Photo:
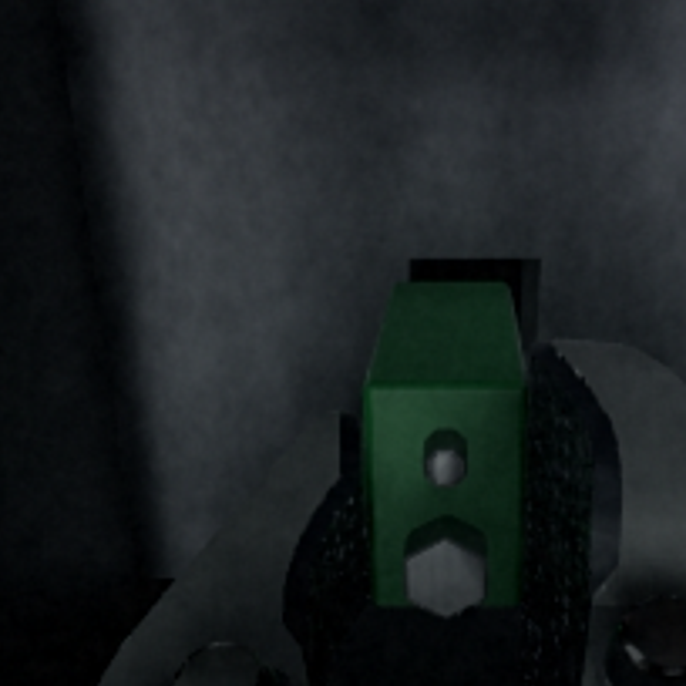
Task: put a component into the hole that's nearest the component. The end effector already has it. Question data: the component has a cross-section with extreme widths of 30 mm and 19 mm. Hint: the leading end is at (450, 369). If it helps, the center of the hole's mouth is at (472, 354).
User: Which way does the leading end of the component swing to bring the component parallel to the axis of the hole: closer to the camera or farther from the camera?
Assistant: Closer

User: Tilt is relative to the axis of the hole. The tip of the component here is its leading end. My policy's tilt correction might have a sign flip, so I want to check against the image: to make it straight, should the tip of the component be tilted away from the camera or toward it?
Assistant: The tip should be tilted toward the camera.

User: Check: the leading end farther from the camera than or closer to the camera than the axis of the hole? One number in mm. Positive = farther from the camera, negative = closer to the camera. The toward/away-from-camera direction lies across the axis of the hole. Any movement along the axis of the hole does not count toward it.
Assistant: 1.7

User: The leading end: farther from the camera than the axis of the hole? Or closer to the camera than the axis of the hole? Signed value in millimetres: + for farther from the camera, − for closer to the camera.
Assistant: 1.7

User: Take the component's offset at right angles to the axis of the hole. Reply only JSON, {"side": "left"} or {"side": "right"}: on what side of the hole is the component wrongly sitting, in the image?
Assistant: {"side": "left"}

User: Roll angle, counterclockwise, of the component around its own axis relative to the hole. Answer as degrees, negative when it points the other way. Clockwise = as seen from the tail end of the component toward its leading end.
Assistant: 1.0

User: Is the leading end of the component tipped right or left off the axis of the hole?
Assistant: Right

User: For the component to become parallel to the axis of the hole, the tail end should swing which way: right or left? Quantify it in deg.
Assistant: 2.8° right
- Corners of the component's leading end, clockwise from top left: (391, 280), (510, 279), (506, 452), (396, 452)
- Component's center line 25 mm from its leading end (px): (448, 425)
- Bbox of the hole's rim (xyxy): [407, 257, 541, 443]
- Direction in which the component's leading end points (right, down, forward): [0.02, -0.40, 0.92]
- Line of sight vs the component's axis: 18.4°
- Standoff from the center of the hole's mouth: 1.0 mm
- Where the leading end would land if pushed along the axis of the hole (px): (450, 367)
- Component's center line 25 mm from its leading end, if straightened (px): (458, 429)
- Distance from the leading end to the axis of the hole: 4.3 mm
